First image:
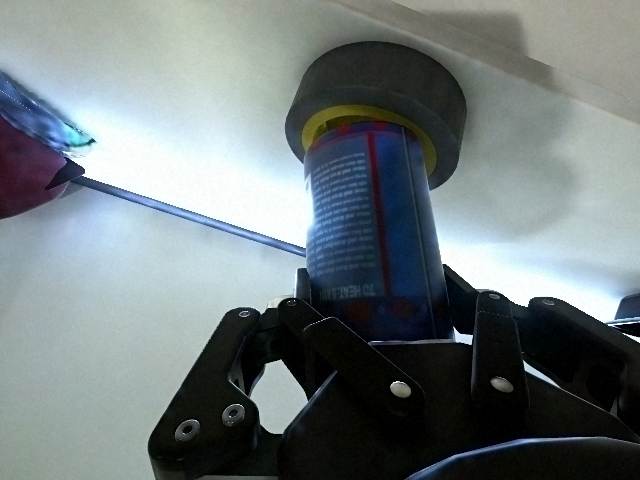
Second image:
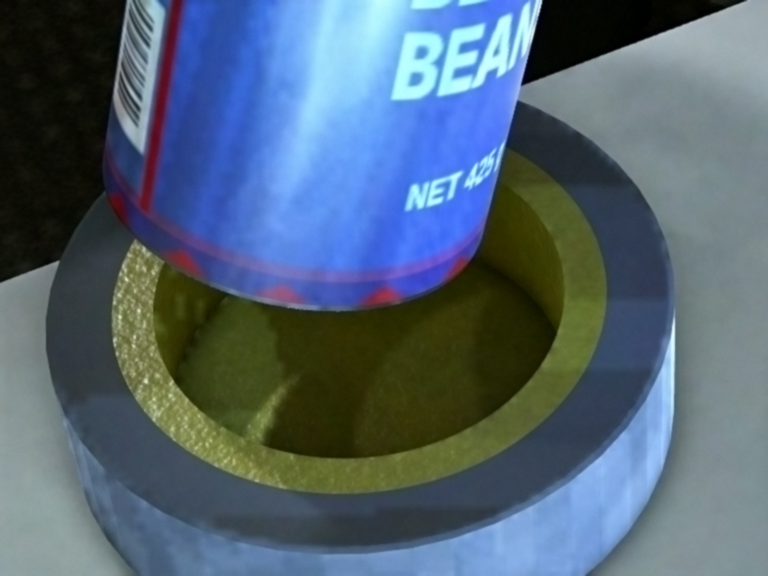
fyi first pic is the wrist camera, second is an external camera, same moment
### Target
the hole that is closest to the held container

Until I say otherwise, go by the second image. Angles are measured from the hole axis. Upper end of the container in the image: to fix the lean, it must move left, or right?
left

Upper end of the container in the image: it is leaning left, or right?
right

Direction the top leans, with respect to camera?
Away from the camera.

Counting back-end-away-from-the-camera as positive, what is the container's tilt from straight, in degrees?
11 degrees

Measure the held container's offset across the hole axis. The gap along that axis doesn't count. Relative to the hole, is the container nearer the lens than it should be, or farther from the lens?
Farther

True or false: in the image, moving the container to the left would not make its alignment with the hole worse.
False
